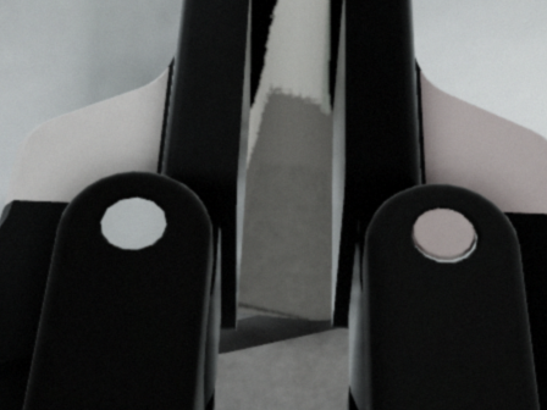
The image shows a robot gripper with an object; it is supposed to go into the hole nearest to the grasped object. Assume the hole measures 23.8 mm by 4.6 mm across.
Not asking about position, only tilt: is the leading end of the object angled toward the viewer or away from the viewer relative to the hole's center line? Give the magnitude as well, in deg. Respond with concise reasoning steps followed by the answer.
Leading end at (270, 311)
50 mm back along its center line: (276, 97)
If it were straight, that would be at (209, 80)
The difference has a component of 29.5 px toward the viewer
At about 7.28 px/mm, that's 29.5 / 7.28 = 4.1 mm
Its back end leans asin(4.1 / 50) = 5° that way, so its leading end points away from the viewer
Answer: Away, 5°
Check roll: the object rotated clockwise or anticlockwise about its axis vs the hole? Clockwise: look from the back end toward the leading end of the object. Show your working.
Across its leading end, its midline runs from (206, 304) to (334, 318)
Matched to the hole, that would run from (206, 321) to (333, 301)
So it's rolled about 17° clockwise
Answer: Clockwise
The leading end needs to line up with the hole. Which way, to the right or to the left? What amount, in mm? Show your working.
Leading end at (270, 311), hole at (288, 323)
Gap along the axis ≈ 2.7 mm
Pushed straight in, it lands at (272, 321)
Its miss has a component of 15.2 px to the left
Scale that way ≈ 7.42 px/mm
Offset = 15.2 / 7.42 = 2.0 mm
Answer: Right, 2.0 mm
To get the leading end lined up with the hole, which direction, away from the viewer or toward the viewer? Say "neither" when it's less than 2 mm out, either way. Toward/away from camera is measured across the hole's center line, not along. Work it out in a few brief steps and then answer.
Leading end at (270, 311), hole at (288, 323)
Gap along the axis ≈ 2.7 mm
Pushed straight in, it lands at (272, 321)
Its miss has a component of 6.7 px away from the viewer
Scale that way ≈ 6.53 px/mm
Offset = 6.7 / 6.53 = 1.0 mm
Answer: neither
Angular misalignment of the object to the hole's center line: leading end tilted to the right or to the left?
Left
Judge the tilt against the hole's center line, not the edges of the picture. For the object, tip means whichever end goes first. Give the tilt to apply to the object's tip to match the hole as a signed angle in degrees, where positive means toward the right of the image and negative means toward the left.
+7°
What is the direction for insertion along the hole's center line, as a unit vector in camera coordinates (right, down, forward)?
[0.12, 0.64, 0.76]
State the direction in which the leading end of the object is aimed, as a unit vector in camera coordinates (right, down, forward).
[-0.03, 0.60, 0.80]
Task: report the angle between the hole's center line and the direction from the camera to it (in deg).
30°
